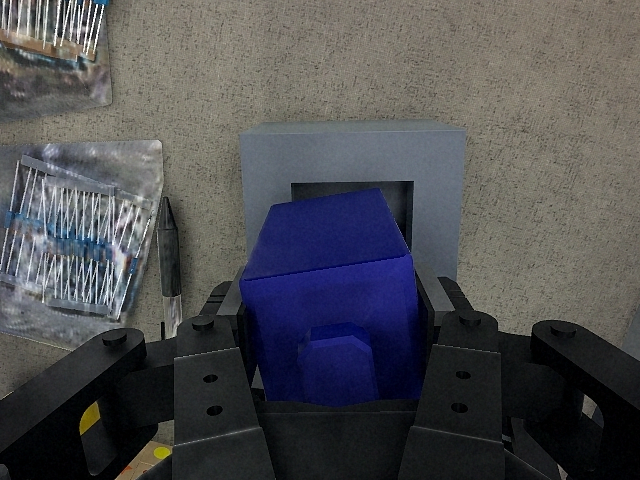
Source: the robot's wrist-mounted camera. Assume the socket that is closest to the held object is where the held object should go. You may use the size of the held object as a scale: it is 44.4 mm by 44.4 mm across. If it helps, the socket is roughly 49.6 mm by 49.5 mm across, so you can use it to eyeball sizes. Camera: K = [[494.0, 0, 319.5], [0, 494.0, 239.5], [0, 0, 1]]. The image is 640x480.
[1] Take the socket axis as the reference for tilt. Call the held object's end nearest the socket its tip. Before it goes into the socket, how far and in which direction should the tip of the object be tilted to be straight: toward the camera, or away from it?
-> 2° away from the camera
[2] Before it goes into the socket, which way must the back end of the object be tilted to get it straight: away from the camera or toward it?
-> The back end must be tilted 2° toward the camera.
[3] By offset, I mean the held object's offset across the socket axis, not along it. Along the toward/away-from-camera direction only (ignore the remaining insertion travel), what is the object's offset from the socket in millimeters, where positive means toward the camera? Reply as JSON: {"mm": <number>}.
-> {"mm": -1.3}
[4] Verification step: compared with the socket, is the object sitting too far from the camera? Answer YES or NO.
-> YES
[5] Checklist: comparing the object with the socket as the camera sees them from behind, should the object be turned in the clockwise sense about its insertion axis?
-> Yes
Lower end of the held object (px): (333, 247)
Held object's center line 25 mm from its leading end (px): (334, 270)
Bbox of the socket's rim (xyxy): [290, 180, 414, 296]
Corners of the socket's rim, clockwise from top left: (290, 182), (414, 180), (410, 294), (294, 296)
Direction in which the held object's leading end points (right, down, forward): [0.01, -0.32, 0.95]
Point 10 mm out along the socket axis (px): (353, 247)
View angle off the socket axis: 17°
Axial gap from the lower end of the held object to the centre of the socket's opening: 0.24 cm
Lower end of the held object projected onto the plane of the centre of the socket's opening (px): (333, 245)
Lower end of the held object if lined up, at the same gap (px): (352, 242)
